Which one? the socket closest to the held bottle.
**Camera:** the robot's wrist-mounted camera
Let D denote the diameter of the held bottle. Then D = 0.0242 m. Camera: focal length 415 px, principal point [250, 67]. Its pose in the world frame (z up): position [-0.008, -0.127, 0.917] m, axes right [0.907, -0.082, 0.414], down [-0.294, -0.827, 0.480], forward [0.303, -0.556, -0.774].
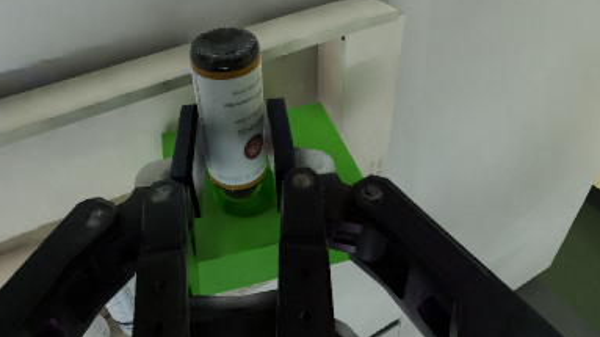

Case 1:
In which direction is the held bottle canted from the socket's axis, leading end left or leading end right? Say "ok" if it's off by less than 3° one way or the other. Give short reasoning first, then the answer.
Leading end at [239, 184]
50 mm back along its center line: [229, 90]
If it were straight, that would be at [226, 90]
The difference has a component of 2.9 px right
At about 2.79 px/mm, that's 2.9 / 2.79 = 1.0 mm
Its back end leans asin(1.0 / 50) = 1° that way, so its leading end points left
=> ok
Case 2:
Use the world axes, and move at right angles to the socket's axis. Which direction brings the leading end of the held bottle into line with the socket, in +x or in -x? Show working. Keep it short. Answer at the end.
Move right ≈ 2.8 mm, along [0.95, 0.00, 0.30]
Move away from the camera ≈ 0.5 mm, along [0.30, 0.00, -0.95]
x: 2.8 × 0.95 + 0.5 × 0.3 = 2.8 mm
=> +x
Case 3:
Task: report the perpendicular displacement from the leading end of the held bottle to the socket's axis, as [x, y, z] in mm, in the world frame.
[2.8, 0.0, 0.3]
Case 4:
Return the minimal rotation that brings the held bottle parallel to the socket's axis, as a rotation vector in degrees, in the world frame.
[0, 0, 1]
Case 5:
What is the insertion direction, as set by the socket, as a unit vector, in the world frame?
[0.00, -1.00, 0.00]
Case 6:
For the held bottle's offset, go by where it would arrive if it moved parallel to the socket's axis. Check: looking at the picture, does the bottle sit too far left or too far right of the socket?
Too far left
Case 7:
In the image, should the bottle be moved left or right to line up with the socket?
Right
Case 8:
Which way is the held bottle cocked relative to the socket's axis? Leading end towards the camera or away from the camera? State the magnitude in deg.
0°
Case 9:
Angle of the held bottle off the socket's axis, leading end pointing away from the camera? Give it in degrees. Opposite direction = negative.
0
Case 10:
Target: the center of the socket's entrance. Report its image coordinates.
[246, 188]
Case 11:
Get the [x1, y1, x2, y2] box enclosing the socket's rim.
[213, 163, 280, 217]
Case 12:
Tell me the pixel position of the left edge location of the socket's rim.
[213, 193]
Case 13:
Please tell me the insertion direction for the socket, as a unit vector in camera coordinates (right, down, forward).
[0.08, 0.83, 0.56]
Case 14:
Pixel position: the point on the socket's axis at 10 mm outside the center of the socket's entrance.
[244, 173]
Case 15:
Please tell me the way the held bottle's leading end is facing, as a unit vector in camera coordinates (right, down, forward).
[0.06, 0.83, 0.55]
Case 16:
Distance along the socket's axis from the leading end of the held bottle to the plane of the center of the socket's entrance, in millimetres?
4.3 mm
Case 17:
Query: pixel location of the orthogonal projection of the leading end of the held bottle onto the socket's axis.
[246, 182]
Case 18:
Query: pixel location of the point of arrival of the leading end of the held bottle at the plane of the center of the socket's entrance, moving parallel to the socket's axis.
[240, 190]
